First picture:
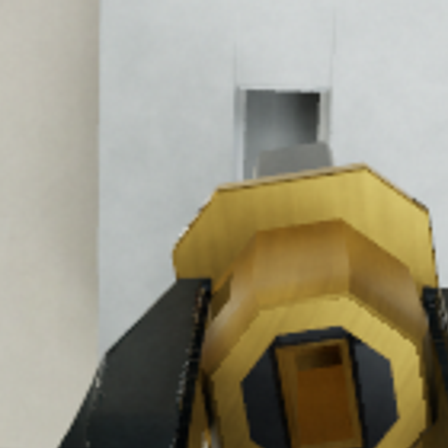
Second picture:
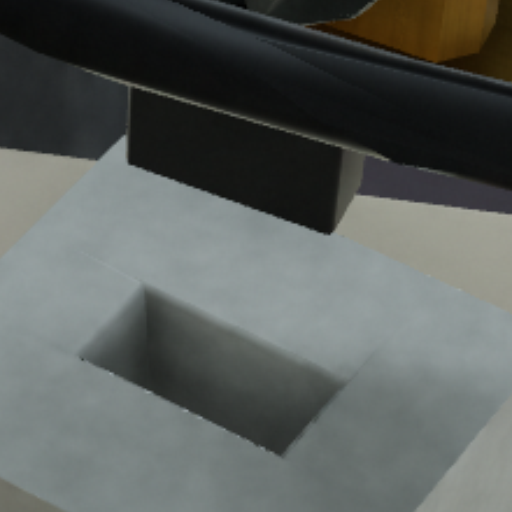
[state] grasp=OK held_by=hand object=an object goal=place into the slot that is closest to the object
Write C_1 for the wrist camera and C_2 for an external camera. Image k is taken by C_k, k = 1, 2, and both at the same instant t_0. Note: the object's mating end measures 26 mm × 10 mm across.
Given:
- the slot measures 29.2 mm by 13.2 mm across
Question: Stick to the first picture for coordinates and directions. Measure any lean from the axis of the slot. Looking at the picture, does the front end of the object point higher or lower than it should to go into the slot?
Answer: higher
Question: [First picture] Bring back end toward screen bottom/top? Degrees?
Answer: Toward screen top, 5°
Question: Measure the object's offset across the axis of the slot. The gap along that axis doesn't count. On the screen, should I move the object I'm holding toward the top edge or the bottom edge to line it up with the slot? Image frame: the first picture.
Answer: top
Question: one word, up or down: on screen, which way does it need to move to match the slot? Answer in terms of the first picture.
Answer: up
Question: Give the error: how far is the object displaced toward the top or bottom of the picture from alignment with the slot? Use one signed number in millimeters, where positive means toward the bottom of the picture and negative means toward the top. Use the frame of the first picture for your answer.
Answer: +3.2 mm
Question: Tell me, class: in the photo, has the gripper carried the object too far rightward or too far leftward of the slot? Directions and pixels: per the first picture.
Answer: It has carried it too far rightward.
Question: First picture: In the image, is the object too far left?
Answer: No
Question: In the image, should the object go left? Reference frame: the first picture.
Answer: Yes
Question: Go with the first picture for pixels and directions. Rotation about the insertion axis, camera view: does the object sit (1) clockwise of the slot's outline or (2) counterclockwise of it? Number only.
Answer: 2
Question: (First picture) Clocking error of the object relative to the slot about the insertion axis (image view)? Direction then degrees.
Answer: CCW 11 deg
